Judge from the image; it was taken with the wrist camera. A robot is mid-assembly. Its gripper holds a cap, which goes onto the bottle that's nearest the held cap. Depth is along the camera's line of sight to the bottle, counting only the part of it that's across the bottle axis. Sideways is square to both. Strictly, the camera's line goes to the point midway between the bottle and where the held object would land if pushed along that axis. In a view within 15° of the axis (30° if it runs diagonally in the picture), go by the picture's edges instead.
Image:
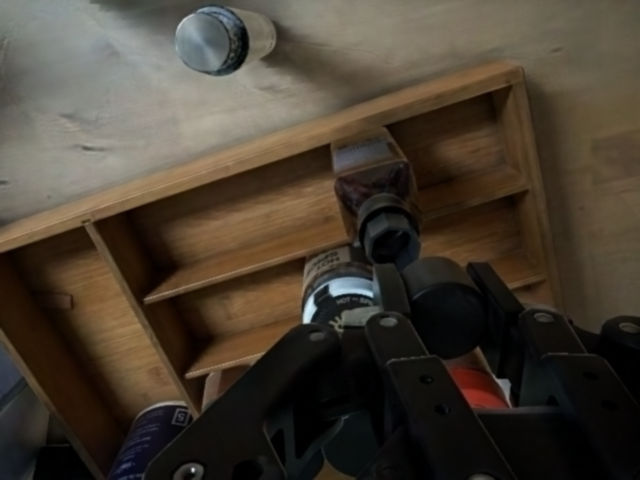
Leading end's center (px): (431, 291)
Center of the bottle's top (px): (394, 251)
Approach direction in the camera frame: [0.00, -0.39, 0.92]
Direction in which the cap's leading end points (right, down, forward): [-0.01, -0.38, 0.93]
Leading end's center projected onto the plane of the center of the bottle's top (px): (414, 251)
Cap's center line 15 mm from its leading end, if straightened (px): (441, 314)
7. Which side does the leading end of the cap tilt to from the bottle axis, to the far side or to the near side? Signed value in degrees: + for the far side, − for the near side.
1
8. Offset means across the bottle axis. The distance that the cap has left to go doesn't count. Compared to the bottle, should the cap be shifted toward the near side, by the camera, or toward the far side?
Toward the near side, 3 mm.
